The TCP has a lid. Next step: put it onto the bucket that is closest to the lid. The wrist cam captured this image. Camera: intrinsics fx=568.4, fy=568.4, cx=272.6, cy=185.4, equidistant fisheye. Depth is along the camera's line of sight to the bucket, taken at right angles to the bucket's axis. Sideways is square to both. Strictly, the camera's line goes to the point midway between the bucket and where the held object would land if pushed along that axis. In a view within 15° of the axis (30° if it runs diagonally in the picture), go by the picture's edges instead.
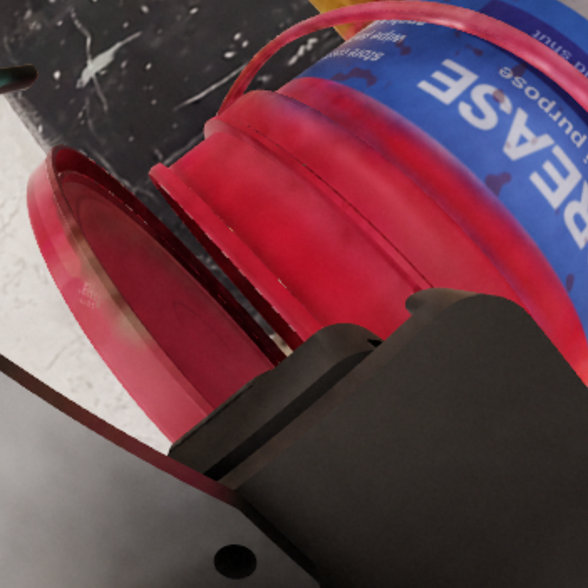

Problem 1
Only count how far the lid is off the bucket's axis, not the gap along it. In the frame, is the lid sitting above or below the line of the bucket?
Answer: Above
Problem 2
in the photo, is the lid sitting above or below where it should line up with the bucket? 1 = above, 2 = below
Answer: 1
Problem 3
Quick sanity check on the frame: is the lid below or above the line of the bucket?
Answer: Above
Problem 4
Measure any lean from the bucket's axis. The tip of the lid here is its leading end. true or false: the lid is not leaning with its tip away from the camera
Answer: true
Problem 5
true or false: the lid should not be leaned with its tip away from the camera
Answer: false
